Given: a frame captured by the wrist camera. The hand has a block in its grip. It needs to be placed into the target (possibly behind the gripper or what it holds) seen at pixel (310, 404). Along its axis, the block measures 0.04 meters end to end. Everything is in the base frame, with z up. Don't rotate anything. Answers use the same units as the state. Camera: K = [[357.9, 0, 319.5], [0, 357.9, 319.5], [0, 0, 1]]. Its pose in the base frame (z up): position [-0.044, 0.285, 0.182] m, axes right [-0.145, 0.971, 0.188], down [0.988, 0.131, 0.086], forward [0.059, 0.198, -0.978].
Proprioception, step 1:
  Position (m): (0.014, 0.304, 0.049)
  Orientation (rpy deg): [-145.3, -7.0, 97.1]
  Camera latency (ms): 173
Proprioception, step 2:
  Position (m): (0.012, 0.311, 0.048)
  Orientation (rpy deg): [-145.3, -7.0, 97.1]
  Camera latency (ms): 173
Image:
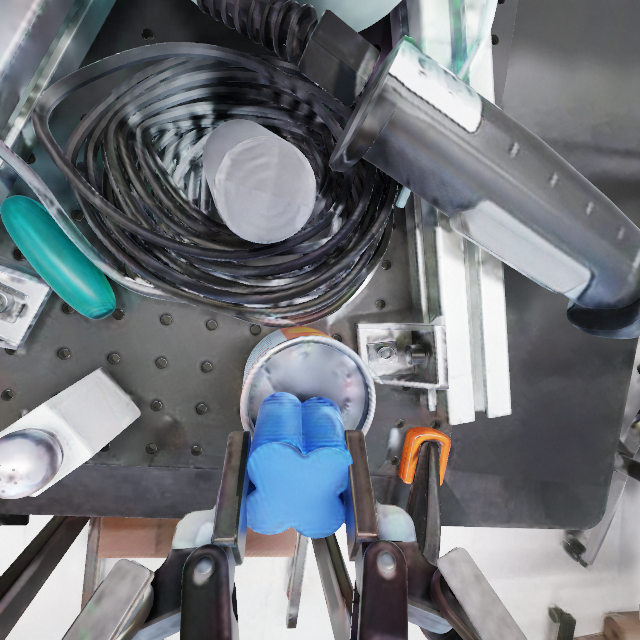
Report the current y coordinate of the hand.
0.311
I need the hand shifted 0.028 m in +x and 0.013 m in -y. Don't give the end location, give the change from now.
(0.028, -0.013, 0.000)
